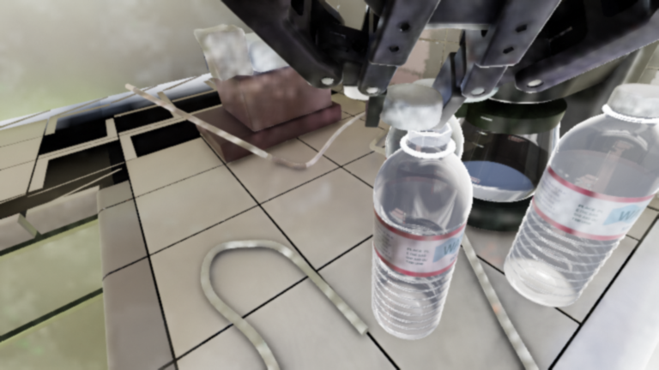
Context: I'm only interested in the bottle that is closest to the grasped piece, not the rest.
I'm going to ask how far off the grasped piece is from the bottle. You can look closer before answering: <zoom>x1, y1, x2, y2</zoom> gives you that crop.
<zoom>300, 30, 490, 220</zoom>
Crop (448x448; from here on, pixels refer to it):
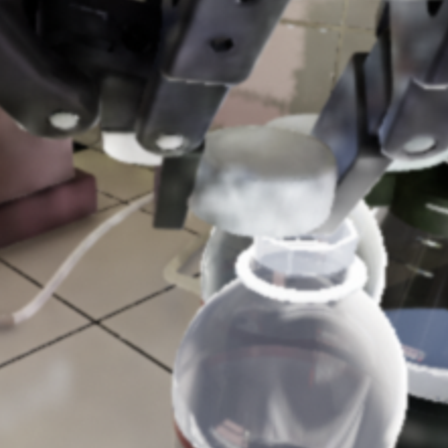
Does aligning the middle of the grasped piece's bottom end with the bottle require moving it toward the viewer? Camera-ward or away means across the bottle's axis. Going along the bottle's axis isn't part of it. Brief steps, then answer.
Lower end at (255,202), bottle at (305,227)
Gap along the axis ≈ 15.2 mm
Pushed straight on, it lands at (250,265)
Its miss has a component of 40.7 px toward the viewer
Scale that way ≈ 1.92 px/mm
Offset = 40.7 / 1.92 = 21.2 mm
=> No
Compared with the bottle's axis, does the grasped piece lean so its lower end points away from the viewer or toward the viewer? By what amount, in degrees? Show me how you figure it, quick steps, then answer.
Lower end at (255,202)
10 mm back along its center line: (264,157)
If it were straight, that would be at (260,156)
The difference has a component of 1.2 px toward the viewer
At about 1.75 px/mm, that's 1.2 / 1.75 = 0.7 mm
Its top leans asin(0.7 / 10) = 4° that way, so its lower end points away from the viewer
=> 4 deg away
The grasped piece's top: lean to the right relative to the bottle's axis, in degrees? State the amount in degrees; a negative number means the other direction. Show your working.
Lower end at (255,202)
10 mm back along its center line: (264,157)
If it were straight, that would be at (260,156)
The difference has a component of 4.9 px to the right
At about 5.08 px/mm, that's 4.9 / 5.08 = 1.0 mm
Its top leans asin(1.0 / 10) = 6° that way, so its lower end points to the left
=> 6
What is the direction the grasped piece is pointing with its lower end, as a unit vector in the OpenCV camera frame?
[0.01, 0.75, 0.67]
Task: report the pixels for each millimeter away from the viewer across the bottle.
1.8
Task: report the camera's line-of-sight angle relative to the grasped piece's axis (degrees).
63
